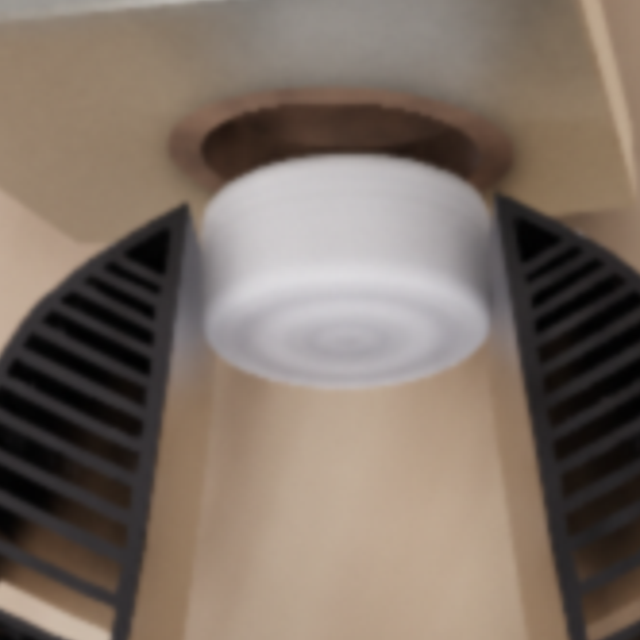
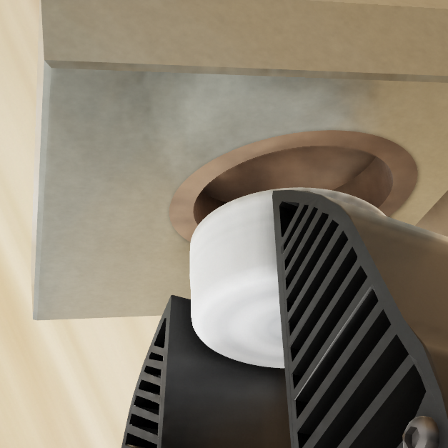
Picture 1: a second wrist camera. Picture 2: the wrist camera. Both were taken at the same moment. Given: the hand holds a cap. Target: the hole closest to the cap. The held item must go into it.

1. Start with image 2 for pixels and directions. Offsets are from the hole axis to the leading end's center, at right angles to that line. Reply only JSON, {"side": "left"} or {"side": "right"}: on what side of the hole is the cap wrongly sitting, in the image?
{"side": "left"}
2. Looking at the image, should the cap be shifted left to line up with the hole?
No
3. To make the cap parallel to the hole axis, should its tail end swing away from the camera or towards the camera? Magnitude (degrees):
away, 9 degrees
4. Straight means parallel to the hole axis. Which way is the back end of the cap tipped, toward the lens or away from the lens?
Toward the lens
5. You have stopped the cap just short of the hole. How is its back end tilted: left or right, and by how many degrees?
Left, 7°
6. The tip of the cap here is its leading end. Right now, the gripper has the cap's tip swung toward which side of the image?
Right
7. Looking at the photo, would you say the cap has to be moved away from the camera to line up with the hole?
Yes
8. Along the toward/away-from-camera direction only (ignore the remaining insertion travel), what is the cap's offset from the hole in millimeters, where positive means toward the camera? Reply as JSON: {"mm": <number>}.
{"mm": 2.4}
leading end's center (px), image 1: (345, 228)
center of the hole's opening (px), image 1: (340, 160)
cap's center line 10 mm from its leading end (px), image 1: (346, 309)
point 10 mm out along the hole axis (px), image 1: (336, 242)
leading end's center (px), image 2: (292, 248)
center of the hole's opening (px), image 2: (292, 201)
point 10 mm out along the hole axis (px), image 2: (303, 257)
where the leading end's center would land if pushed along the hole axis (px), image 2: (282, 196)
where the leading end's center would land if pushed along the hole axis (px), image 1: (348, 151)
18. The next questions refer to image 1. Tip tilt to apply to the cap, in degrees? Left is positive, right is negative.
-3°
